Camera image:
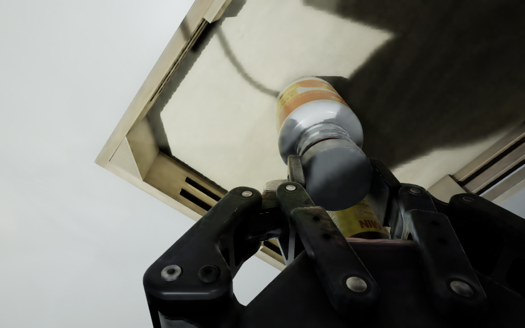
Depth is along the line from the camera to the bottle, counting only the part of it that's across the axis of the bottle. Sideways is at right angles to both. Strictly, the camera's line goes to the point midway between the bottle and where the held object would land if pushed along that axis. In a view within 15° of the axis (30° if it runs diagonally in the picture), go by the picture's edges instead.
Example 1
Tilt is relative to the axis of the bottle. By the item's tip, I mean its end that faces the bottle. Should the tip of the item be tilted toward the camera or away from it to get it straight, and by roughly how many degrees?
Toward the camera, 3°
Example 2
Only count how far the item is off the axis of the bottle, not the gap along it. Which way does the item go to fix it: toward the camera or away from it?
Toward the camera, 1.7 mm.
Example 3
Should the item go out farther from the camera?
No
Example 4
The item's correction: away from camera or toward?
Toward the camera.
